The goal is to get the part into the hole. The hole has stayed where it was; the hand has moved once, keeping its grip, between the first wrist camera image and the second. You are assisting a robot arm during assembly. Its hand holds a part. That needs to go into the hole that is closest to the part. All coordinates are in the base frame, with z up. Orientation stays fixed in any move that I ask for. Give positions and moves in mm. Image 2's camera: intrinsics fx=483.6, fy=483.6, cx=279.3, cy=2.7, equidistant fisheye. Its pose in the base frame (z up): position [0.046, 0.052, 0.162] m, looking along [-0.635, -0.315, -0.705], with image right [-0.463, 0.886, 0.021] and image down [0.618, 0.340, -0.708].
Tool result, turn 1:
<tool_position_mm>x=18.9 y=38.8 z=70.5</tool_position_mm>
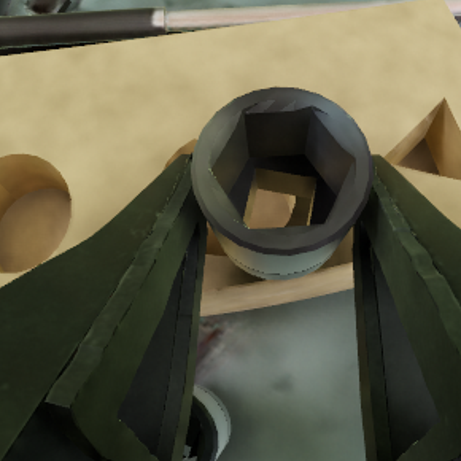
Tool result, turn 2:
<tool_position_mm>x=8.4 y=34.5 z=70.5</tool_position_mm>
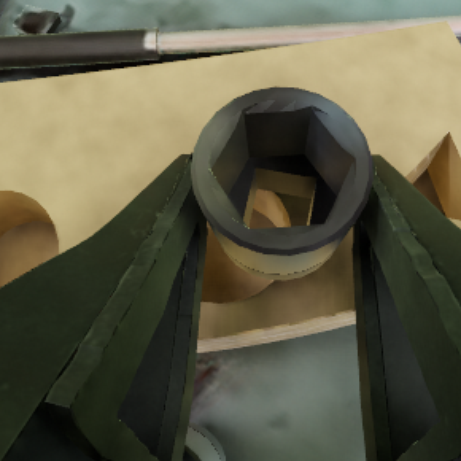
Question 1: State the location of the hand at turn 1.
x=18.9 y=38.8 z=70.5
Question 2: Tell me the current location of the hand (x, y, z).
x=8.4 y=34.5 z=70.5
